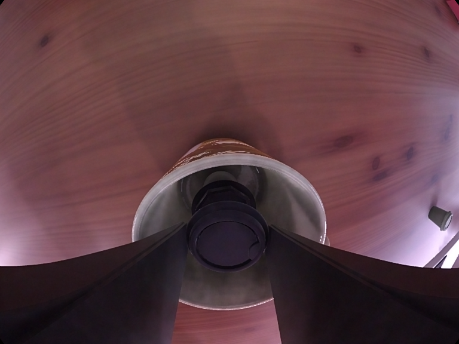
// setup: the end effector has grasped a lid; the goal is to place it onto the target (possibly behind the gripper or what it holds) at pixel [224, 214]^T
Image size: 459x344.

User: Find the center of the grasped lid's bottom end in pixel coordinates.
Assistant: (227, 237)
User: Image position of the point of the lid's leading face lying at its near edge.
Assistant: (222, 200)
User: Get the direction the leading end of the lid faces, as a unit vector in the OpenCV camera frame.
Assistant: [-0.03, -0.31, 0.95]
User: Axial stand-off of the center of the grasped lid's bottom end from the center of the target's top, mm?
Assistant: 20.8 mm
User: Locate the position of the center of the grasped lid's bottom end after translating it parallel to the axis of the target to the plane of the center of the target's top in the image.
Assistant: (224, 213)
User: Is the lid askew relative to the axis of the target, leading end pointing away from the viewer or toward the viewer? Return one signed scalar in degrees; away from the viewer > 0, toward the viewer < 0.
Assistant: 0
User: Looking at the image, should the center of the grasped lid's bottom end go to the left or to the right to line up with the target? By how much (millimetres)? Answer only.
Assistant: 0.1 mm right
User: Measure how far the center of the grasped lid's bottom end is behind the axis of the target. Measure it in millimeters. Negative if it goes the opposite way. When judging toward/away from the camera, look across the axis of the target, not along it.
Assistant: -0.4
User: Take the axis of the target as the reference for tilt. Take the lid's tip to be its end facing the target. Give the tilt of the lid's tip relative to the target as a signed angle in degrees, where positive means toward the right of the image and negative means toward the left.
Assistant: +4°
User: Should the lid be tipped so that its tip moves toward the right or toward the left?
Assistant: Its tip should move toward the left.
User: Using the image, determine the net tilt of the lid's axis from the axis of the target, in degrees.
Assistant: 4
